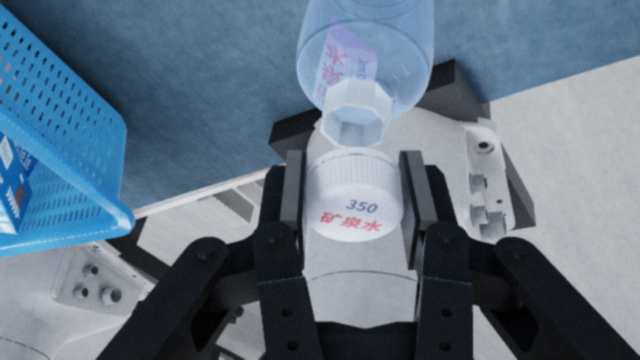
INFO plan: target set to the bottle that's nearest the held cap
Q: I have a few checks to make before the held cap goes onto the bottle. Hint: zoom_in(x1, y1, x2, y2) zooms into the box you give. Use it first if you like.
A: zoom_in(220, 50, 420, 250)
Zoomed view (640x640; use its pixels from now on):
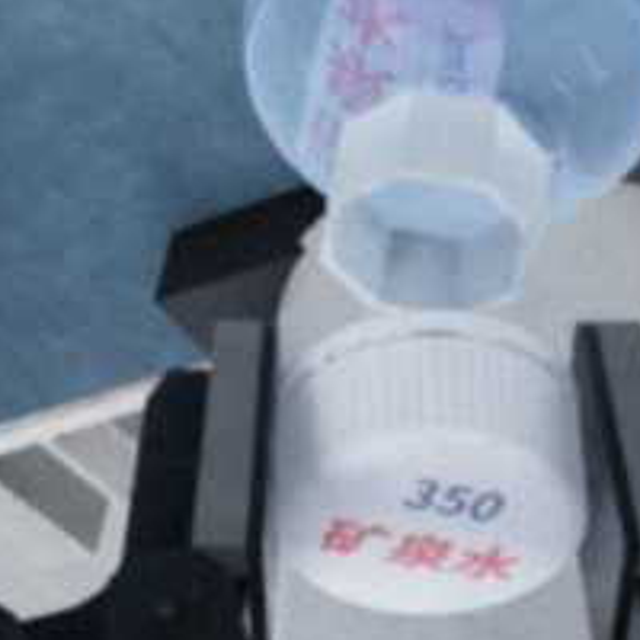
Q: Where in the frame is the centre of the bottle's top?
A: [429, 249]
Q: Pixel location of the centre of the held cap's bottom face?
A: [426, 409]
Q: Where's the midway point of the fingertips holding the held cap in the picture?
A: [426, 420]
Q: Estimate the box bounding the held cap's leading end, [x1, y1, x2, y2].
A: [276, 307, 575, 498]
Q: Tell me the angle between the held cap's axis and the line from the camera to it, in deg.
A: 51°
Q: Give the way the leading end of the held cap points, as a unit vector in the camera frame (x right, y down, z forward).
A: [0.00, -0.78, 0.63]
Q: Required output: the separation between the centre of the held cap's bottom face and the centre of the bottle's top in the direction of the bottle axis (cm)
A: 2.55 cm
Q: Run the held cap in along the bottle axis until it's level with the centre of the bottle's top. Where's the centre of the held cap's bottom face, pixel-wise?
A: [449, 238]
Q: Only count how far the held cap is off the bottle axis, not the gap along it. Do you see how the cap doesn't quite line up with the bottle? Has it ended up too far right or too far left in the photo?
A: It's ended up too far right.
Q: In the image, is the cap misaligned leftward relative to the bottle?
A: No
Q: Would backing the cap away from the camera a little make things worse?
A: No
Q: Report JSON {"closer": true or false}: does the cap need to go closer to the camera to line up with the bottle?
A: {"closer": false}
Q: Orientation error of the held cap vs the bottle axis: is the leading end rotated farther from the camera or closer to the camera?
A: Farther
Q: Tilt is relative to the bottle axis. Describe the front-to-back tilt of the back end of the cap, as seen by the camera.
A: Leaning toward the camera
